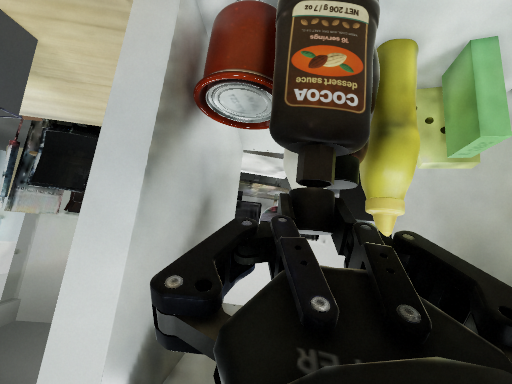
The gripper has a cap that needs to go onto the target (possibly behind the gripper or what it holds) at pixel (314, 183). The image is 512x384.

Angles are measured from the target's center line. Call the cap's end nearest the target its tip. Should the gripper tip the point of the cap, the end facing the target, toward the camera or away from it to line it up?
Toward the camera
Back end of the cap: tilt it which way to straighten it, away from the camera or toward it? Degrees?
Away from the camera, 3°
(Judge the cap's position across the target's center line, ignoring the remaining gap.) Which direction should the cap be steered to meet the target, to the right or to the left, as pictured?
It should be steered to the right.
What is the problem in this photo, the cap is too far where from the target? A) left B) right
A
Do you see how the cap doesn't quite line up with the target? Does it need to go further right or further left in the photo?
It needs to go further right.
